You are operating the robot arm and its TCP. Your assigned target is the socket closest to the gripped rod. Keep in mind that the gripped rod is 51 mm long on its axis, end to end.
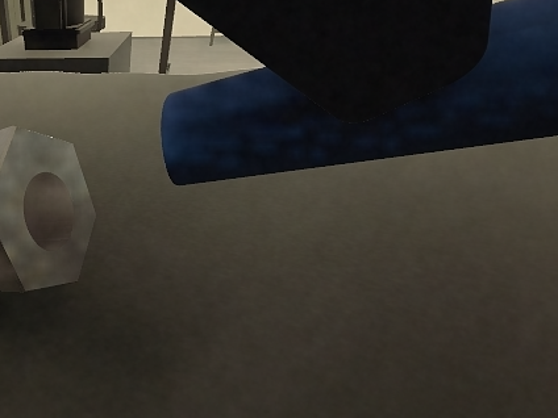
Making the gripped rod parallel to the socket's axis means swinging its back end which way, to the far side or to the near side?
Near side

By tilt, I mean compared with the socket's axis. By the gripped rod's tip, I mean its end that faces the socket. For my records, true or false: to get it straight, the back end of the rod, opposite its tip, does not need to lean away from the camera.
True

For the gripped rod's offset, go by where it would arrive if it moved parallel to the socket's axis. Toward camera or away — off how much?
3.0 mm away from the camera.

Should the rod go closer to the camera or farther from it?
Closer

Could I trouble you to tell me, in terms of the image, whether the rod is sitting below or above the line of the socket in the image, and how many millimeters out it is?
Above, 9.2 mm

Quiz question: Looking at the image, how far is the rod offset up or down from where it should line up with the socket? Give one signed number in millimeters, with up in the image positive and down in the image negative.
+9.2 mm

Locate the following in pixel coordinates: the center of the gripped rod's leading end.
[168, 142]

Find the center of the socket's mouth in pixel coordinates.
[50, 212]

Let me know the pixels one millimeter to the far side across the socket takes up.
3.0

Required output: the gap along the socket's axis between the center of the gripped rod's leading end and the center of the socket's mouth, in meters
0.0250 m

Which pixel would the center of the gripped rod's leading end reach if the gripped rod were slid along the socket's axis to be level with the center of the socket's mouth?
[52, 166]
